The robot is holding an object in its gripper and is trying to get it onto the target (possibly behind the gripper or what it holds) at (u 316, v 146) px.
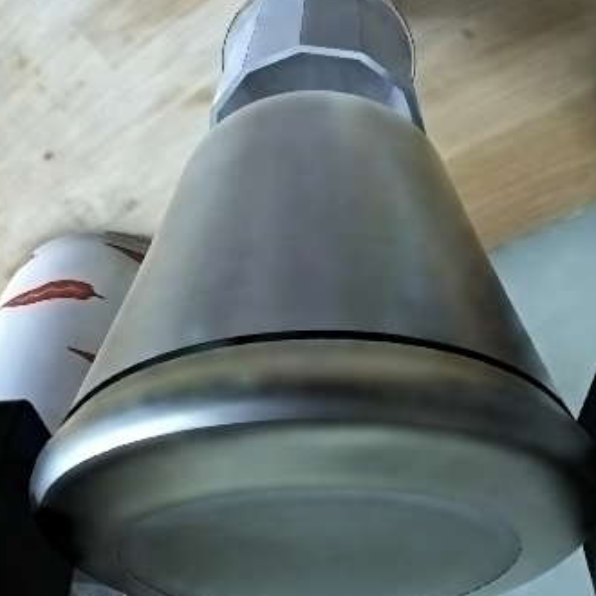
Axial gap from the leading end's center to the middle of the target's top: 16.2 mm
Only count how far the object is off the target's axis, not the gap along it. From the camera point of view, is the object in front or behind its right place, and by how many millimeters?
Behind, 3.6 mm
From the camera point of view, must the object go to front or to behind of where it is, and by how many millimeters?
To front, 3.6 mm
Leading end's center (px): (315, 211)
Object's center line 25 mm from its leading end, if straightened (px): (312, 315)
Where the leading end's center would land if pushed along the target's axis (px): (316, 162)
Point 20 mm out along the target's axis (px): (314, 207)
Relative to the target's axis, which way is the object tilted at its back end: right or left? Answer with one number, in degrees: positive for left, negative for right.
-1
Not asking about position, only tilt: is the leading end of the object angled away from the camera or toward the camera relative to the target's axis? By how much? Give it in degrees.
1 degree toward
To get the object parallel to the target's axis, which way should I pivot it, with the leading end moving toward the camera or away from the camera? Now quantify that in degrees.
1 degree away
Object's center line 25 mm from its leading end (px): (316, 318)
